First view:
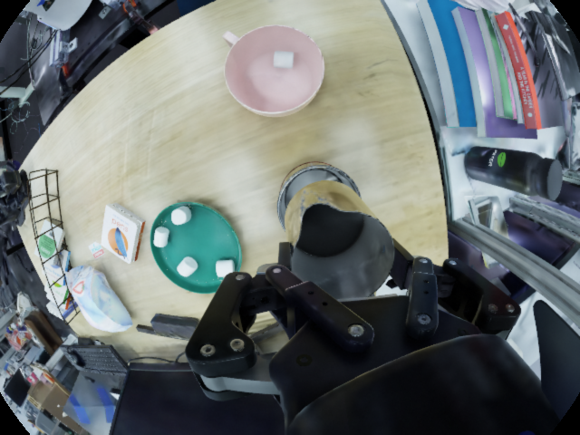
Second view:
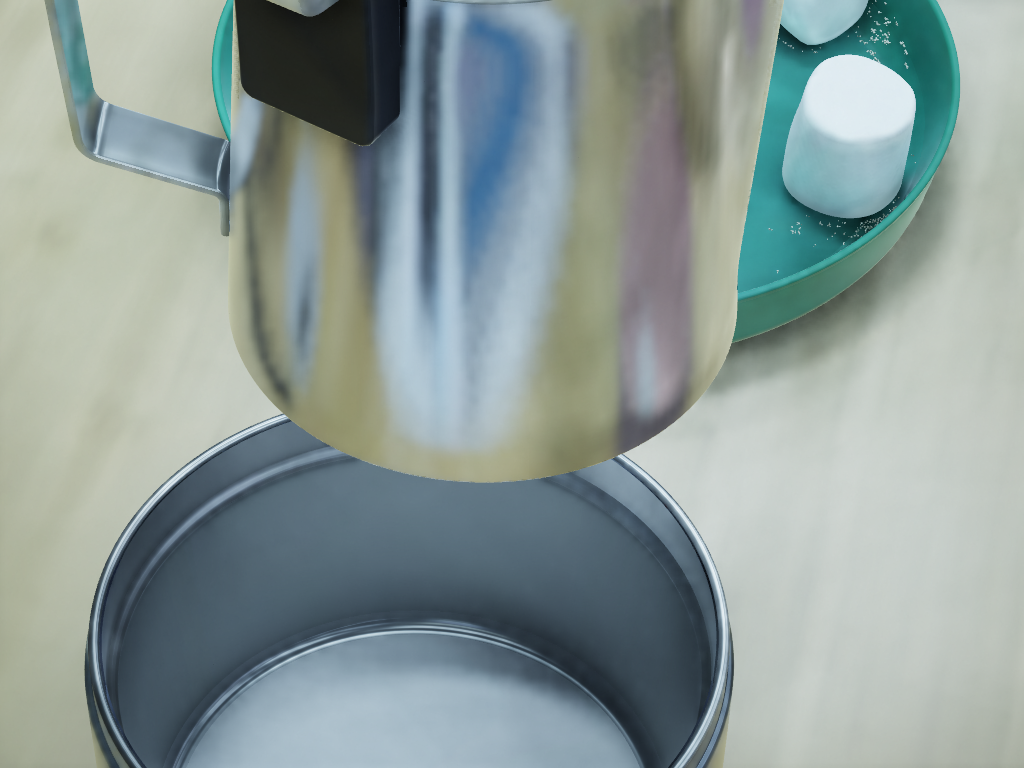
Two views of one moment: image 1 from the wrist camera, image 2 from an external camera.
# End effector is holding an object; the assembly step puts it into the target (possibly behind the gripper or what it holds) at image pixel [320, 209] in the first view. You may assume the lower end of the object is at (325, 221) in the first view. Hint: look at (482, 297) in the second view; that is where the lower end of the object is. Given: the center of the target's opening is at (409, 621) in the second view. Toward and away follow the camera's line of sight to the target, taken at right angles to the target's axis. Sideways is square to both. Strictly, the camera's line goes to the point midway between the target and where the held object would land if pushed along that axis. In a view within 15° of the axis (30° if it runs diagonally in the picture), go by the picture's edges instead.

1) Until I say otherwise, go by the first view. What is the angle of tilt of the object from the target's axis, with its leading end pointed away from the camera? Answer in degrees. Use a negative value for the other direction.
0

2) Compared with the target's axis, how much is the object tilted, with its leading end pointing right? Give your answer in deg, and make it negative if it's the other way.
0

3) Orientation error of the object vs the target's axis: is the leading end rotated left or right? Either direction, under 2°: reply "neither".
neither

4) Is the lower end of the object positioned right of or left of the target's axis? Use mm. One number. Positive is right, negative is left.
-0.6

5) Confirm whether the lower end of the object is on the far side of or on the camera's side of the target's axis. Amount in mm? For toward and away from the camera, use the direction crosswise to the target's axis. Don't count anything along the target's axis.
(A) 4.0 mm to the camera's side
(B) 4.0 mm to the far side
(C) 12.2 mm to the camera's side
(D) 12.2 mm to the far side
C

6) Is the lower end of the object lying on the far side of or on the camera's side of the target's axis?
Camera's side
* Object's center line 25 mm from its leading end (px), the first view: (329, 230)
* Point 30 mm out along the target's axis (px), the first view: (324, 216)
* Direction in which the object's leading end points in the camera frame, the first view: [0.00, -0.30, 0.95]
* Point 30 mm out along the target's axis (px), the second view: (408, 508)
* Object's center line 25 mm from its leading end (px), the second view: (484, 177)
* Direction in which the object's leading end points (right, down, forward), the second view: [-0.02, 0.70, 0.72]
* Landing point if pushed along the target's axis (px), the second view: (478, 625)
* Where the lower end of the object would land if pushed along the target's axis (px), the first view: (316, 201)
